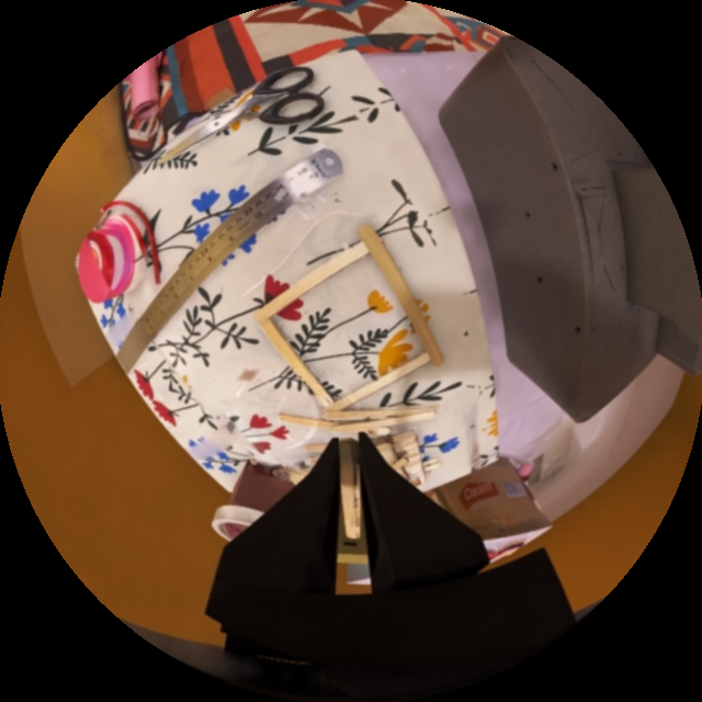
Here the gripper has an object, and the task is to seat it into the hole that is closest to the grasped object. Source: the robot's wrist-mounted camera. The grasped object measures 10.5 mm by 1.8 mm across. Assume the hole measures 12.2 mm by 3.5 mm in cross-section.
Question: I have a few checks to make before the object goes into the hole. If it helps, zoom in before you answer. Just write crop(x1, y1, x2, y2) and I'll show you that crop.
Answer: crop(290, 500, 400, 610)
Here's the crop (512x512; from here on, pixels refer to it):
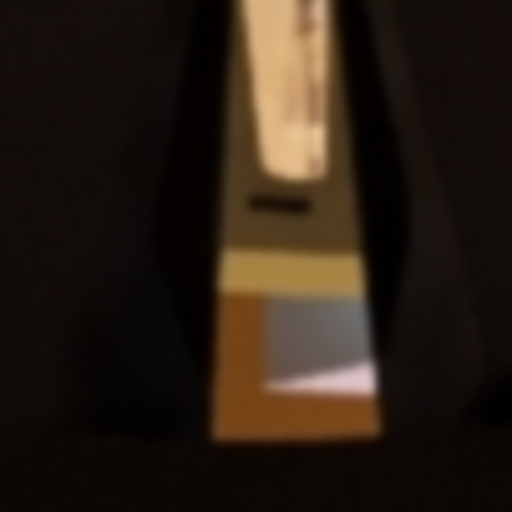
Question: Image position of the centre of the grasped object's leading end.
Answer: x=294, y=175
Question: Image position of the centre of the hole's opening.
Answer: x=280, y=204
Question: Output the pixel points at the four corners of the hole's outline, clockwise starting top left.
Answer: x=249, y=195, x=311, y=198, x=311, y=214, x=248, y=210
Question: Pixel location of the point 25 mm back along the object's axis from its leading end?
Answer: x=291, y=122
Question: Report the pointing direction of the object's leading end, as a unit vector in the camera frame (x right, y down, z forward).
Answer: [0.02, 0.90, 0.43]
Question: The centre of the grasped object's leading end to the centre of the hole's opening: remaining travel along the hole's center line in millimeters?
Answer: Can't tell exactly at this size: probably 10 to 35 mm. A closer look would help.
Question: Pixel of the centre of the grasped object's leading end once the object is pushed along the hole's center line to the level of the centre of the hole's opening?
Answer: x=274, y=229
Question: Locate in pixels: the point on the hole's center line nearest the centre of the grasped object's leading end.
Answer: x=301, y=147
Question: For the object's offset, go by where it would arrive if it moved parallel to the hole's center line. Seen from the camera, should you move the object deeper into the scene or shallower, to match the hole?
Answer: Deeper
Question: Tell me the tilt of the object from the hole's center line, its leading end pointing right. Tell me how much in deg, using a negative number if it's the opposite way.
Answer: +7
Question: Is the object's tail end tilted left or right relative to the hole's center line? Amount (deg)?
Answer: 7° left
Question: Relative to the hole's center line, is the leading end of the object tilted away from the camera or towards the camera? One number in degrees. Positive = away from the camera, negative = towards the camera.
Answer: +5
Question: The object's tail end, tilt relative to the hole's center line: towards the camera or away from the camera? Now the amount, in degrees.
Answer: 5° towards
